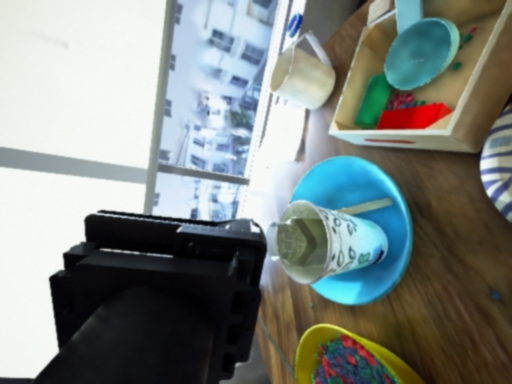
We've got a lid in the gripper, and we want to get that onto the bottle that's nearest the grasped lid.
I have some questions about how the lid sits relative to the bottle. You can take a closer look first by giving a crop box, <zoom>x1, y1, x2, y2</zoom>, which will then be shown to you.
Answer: <zoom>220, 200, 320, 300</zoom>
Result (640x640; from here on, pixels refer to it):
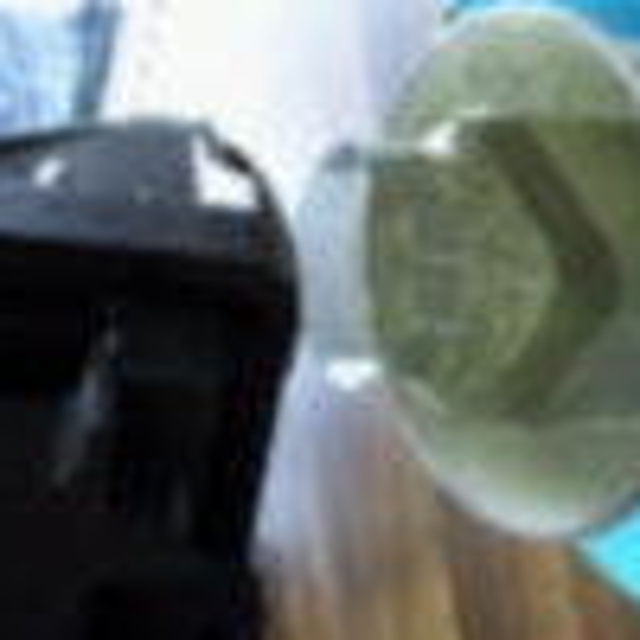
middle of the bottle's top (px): [348, 261]
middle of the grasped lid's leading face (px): [219, 272]
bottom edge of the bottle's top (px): [350, 391]
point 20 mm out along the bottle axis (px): [237, 259]
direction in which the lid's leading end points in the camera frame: [0.83, 0.01, 0.56]
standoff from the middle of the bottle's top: 16 mm
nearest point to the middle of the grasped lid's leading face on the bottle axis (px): [260, 260]
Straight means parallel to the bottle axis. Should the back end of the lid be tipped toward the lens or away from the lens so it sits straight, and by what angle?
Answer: Away from the lens, 7°
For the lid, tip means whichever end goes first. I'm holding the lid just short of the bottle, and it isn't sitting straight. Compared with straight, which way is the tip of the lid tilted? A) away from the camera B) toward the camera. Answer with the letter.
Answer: A
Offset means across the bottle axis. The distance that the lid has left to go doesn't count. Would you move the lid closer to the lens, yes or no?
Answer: Yes
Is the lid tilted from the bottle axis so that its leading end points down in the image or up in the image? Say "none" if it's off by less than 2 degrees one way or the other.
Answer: up
